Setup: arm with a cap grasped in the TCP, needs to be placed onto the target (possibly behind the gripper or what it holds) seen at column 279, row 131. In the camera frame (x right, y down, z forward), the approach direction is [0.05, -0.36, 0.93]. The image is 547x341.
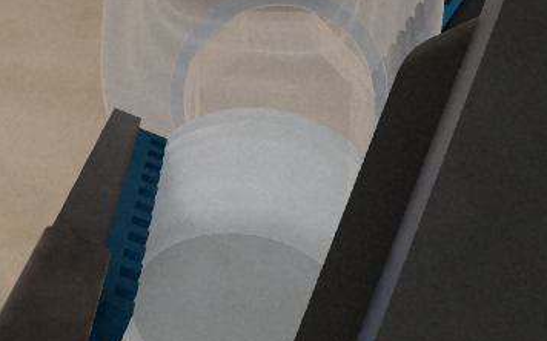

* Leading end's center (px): (262, 201)
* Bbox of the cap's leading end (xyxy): [142, 100, 385, 291]
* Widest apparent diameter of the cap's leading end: 244 px
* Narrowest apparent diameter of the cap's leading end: 188 px
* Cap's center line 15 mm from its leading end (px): (248, 279)
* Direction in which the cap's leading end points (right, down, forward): [0.17, -0.62, 0.76]
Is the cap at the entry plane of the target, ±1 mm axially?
No
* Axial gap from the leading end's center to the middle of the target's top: 10.5 mm
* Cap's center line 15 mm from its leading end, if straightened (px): (264, 247)
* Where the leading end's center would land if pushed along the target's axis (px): (260, 174)
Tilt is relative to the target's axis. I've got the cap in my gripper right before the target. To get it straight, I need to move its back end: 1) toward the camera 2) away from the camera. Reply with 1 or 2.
1
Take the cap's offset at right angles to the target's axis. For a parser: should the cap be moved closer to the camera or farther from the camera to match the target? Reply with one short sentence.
It should be moved closer to the camera.
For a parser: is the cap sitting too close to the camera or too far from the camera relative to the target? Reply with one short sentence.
It is too far from the camera.
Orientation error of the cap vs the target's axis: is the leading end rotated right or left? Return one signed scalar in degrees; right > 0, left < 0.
9
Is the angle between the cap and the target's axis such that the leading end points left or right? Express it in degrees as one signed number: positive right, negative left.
9
